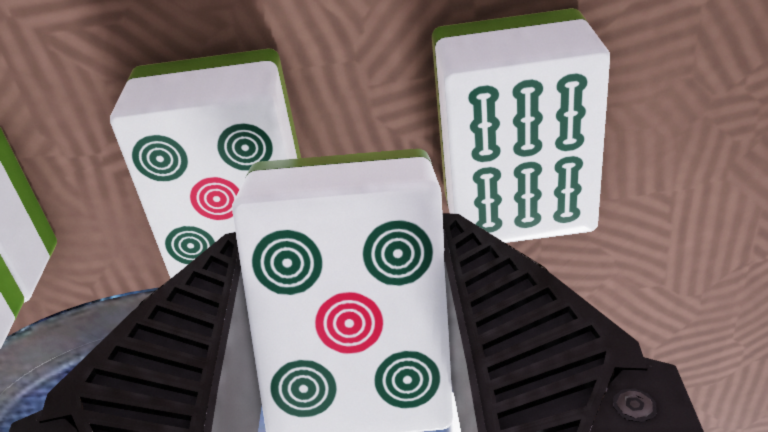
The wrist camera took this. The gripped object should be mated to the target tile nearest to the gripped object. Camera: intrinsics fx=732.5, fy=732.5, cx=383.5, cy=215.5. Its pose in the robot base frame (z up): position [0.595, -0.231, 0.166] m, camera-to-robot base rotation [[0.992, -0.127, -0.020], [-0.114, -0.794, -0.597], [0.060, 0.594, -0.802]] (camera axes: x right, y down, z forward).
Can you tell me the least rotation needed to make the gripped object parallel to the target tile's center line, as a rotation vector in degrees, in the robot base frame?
[18, -1, 0]
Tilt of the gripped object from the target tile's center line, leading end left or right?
Right
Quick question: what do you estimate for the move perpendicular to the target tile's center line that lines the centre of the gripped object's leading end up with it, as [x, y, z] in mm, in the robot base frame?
[-29.7, 5.8, 0.0]
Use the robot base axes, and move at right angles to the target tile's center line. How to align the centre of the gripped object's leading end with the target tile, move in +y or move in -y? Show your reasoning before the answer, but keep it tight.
Move right ≈ -30.2 mm, along [0.96, -0.26, 0.00]
Move away from the camera ≈ 2.2 mm, along [-0.26, -0.96, 0.00]
y: -30.2 × -0.26 + 2.2 × -0.96 = 5.7 mm
So: +y
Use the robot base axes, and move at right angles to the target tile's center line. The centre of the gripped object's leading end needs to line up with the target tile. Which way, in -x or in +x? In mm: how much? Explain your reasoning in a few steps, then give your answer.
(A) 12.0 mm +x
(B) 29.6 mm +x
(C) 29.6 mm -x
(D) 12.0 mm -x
Move right ≈ -30.2 mm, along [0.96, -0.26, 0.00]
Move away from the camera ≈ 2.2 mm, along [-0.26, -0.96, 0.00]
x: -30.2 × 0.96 + 2.2 × -0.26 = -29.6 mm
So: C
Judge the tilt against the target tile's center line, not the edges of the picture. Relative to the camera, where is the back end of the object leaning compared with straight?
Toward the camera
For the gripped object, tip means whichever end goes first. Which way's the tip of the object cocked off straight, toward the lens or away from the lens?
Away
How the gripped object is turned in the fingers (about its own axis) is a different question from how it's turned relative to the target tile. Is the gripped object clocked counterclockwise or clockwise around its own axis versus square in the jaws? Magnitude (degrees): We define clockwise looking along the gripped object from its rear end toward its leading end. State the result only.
Clockwise, 1°
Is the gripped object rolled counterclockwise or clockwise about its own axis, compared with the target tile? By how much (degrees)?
Clockwise, 3°
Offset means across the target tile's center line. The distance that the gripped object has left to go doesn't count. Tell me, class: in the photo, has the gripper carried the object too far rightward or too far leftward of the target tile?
It has carried it too far rightward.
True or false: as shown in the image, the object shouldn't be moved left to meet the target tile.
False
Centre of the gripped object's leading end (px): [349, 267]
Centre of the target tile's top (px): [217, 199]
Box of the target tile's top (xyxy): [104, 93, 311, 287]
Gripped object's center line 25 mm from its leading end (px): [348, 322]
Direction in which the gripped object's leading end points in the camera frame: [-0.04, -0.33, 0.94]
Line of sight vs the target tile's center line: 36°
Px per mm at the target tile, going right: 4.4
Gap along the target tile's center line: 23.5 mm
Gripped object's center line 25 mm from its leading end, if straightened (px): [353, 356]
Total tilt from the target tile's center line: 18°
